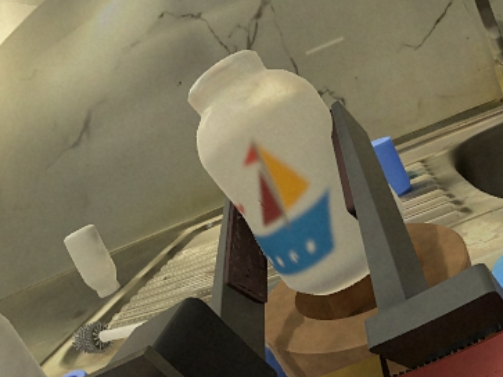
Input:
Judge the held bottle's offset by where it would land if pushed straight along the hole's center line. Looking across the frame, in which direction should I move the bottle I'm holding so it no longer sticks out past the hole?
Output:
To the left.
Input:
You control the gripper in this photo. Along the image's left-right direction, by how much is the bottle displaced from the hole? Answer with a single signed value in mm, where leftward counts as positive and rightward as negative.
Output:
-2.7 mm
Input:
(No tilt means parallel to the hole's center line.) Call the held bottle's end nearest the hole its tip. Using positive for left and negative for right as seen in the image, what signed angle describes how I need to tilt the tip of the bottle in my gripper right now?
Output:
13°
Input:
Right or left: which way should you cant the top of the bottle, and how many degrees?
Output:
Right, 13 degrees
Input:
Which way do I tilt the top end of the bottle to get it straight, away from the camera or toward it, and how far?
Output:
Toward the camera, 5 degrees
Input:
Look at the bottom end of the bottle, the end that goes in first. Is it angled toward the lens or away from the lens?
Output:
toward
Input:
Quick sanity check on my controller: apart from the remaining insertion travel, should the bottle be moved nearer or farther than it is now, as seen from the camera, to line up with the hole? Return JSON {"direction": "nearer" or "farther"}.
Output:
{"direction": "farther"}
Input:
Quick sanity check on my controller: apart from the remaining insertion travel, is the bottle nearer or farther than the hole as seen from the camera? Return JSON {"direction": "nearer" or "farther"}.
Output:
{"direction": "nearer"}
